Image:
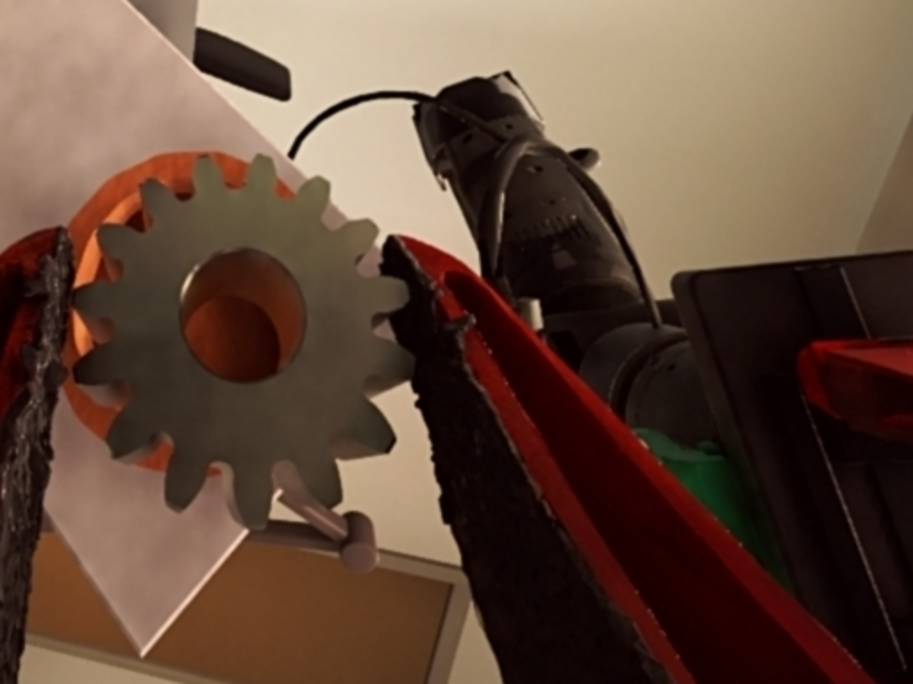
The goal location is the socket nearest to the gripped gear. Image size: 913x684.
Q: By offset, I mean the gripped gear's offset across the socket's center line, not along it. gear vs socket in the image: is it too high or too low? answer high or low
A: low
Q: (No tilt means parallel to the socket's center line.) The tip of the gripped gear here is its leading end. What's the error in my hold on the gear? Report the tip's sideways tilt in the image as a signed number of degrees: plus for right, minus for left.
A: -4°
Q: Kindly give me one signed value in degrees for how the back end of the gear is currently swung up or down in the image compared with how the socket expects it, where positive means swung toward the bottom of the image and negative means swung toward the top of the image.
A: -10°
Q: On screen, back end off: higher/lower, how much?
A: Higher, 10°
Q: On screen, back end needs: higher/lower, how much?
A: Lower, 10°
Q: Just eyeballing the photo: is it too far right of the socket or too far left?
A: It's too far right.
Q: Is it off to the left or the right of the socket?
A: right
